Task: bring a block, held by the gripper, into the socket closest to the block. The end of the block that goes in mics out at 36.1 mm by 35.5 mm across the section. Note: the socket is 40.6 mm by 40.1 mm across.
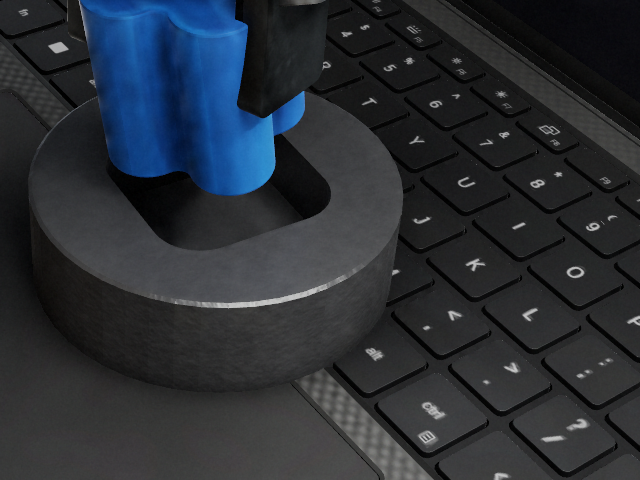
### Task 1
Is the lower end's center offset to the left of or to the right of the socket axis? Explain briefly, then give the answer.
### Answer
Lower end at (208, 128), socket at (218, 177)
Gap along the axis ≈ 10.9 mm
Pushed straight in, it lands at (206, 169)
Its miss has a component of 12.1 px to the left
Scale that way ≈ 4.71 px/mm
Offset = 12.1 / 4.71 = 2.6 mm
=> Left
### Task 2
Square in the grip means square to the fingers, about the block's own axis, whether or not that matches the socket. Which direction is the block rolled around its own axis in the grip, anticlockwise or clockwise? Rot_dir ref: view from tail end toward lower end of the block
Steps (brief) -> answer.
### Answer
Across its lower end, its midline runs from (130, 111) to (287, 145)
Square in the fingers, that would run from (140, 99) to (278, 159)
So it's rolled about 14° anticlockwise
=> Anticlockwise
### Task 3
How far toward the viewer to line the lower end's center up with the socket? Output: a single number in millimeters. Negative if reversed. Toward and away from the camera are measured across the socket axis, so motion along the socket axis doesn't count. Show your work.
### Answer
Lower end at (208, 128), socket at (218, 177)
Gap along the axis ≈ 10.9 mm
Pushed straight in, it lands at (206, 169)
Its miss has a component of 7.3 px away from the viewer
Scale that way ≈ 2.91 px/mm
Offset = 7.3 / 2.91 = 2.5 mm
=> 2.5
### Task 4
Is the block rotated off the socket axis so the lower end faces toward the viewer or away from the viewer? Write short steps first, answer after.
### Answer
If it were straight, the block would be seen about 54° from end-on
It's seen about 48° from end-on
Its tail end leans 54 - 48 = 6° toward the viewer, so its lower end points away from the viewer
=> Away
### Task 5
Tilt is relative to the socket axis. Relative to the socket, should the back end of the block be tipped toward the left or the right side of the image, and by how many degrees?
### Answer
Toward the right side, 7 degrees
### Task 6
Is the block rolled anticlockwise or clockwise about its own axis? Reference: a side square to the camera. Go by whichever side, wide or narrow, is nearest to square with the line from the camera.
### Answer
Clockwise
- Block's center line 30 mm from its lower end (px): (195, 14)
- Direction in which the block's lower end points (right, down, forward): [0.03, 0.68, 0.73]
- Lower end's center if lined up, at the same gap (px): (220, 136)
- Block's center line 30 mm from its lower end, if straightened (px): (213, 4)
